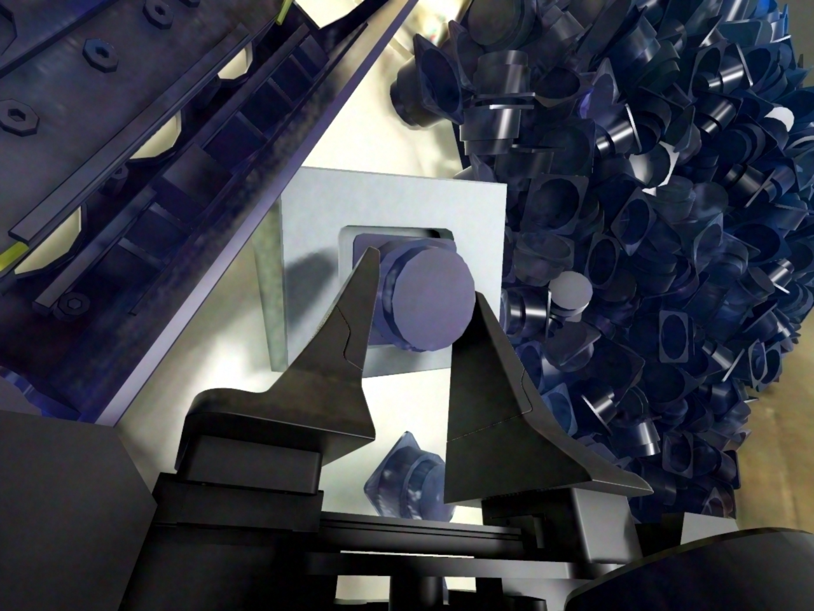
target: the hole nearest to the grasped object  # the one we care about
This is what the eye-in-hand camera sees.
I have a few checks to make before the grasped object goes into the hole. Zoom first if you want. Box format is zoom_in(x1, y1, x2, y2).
zoom_in(280, 180, 500, 400)
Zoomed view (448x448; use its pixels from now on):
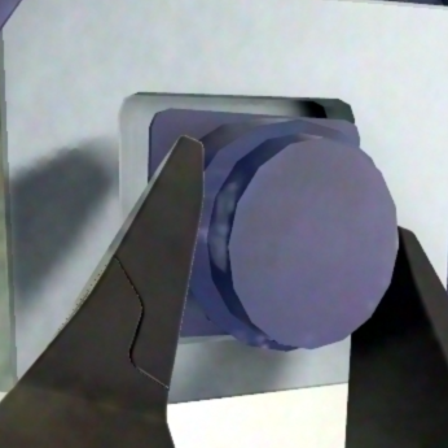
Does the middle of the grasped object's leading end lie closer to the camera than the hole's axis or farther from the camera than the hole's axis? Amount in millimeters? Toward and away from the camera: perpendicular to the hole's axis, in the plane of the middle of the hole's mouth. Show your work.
Leading end at (253, 225), hole at (242, 220)
Gap along the axis ≈ 1.0 mm
Pushed straight in, it lands at (251, 224)
Its miss has a component of 10.1 px farther from the camera
Scale that way ≈ 4.7 px/mm
Offset = 10.1 / 4.7 = 2.1 mm
Answer: 2.1 mm farther
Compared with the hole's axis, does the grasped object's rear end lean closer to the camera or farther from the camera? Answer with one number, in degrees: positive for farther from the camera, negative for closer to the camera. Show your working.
If it were straight, the grasped object would be seen about 21° from end-on
It's seen about 22° from end-on
Its rear end leans 22 - 21 = 1° farther from the camera, so its leading end points closer to the camera
Answer: 1
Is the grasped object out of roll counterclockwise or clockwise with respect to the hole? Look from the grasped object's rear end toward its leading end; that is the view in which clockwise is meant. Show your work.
Across its leading end, its midline runs from (248, 330) to (258, 114)
Matched to the hole, that would run from (252, 330) to (254, 114)
So it's rolled about 2° clockwise
Answer: clockwise
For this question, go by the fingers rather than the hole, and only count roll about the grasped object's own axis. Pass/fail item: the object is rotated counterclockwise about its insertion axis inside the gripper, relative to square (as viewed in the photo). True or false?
True
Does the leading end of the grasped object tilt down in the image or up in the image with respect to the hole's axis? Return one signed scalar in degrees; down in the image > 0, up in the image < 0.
1
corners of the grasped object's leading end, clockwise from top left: (149, 107), (356, 121), (342, 326), (143, 336)
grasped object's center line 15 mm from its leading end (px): (283, 234)
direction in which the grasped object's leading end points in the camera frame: [-0.37, -0.15, 0.92]
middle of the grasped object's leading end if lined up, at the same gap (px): (244, 221)
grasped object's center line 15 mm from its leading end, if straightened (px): (282, 235)
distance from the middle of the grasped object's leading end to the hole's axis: 2.2 mm
